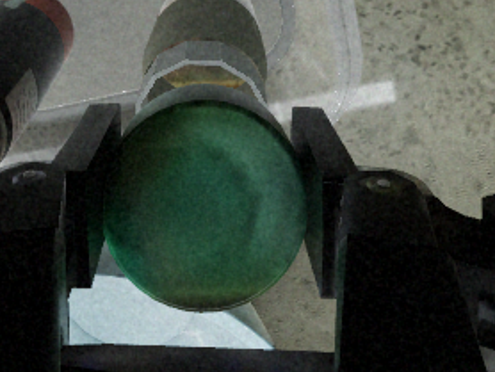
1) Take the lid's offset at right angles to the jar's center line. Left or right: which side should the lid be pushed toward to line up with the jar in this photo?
left

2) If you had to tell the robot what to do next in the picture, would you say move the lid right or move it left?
I'd say move it left.

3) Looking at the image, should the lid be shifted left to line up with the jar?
Yes

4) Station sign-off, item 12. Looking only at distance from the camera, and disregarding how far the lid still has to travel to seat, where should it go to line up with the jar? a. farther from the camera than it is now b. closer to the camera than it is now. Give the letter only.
a

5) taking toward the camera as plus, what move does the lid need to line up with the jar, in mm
-1.0 mm

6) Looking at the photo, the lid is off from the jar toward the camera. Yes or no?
Yes

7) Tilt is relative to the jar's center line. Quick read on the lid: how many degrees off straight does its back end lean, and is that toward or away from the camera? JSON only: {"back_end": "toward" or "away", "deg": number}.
{"back_end": "toward", "deg": 15}
